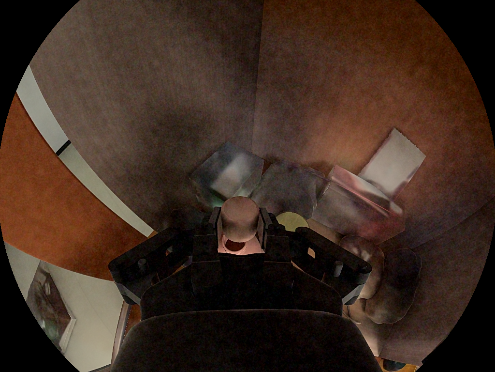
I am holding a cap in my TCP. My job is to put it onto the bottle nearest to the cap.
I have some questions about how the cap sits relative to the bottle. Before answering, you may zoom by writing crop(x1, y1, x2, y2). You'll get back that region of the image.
crop(200, 180, 300, 280)
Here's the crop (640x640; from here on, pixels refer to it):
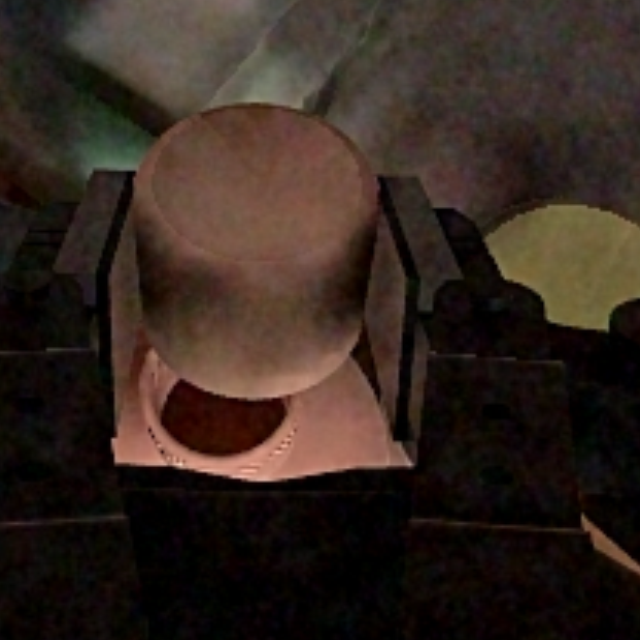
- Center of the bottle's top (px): [220, 387]
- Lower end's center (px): [252, 304]
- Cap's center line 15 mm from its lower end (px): [254, 240]
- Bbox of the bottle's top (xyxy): [139, 310, 303, 466]
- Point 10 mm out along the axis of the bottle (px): [219, 371]
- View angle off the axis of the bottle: 15°
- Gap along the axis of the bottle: 37.3 mm
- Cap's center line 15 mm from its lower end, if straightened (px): [252, 268]
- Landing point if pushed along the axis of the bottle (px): [251, 372]
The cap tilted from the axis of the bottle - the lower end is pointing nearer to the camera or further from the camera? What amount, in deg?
17° nearer
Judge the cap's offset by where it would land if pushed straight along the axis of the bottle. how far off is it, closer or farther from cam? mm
farther, 2.6 mm
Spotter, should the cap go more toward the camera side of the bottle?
Yes
